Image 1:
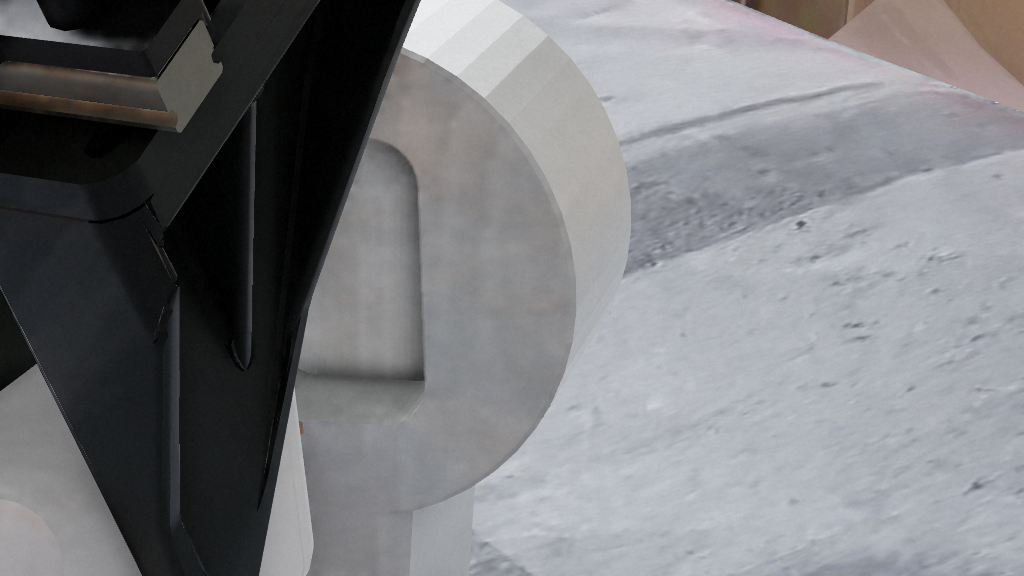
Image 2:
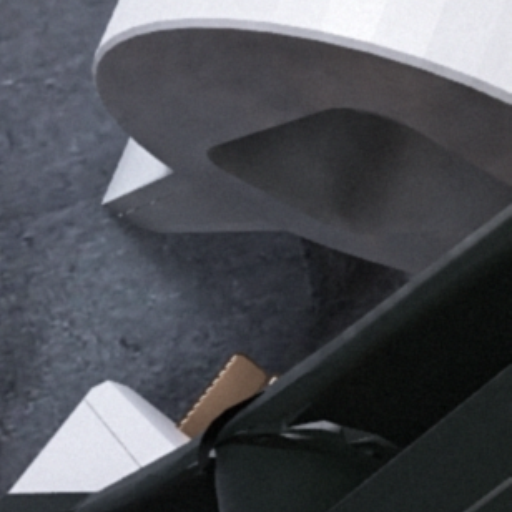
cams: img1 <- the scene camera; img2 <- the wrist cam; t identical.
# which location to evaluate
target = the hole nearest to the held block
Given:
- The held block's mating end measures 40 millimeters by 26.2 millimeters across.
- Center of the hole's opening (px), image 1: (323, 281)
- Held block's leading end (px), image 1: (282, 380)
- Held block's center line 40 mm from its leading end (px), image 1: (108, 532)
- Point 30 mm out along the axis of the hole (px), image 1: (252, 352)
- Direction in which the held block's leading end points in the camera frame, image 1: [0.46, -0.43, 0.78]
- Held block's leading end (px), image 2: (273, 372)
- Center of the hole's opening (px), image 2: (352, 181)
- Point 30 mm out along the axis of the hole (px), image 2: (265, 398)
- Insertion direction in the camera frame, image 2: [0.39, -0.92, 0.09]
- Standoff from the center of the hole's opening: 26.0 mm
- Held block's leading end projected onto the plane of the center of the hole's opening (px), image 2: (345, 193)
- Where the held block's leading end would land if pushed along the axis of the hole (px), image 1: (341, 316)

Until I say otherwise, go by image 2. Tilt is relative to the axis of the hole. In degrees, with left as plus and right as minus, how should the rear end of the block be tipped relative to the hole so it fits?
-16°

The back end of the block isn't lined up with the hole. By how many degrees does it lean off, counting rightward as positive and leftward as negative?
-16°

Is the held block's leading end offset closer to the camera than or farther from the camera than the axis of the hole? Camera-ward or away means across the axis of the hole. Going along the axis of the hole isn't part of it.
Farther

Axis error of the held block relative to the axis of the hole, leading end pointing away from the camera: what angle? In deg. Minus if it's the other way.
-1

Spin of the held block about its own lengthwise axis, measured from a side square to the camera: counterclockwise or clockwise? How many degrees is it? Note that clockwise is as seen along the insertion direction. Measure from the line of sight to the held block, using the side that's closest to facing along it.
Clockwise, 28°

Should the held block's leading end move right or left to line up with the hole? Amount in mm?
Right, 0.3 mm

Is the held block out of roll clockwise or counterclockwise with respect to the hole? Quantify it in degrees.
0°

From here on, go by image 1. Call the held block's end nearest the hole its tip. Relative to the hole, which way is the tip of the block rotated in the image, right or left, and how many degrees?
Right, 14 degrees

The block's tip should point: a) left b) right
a
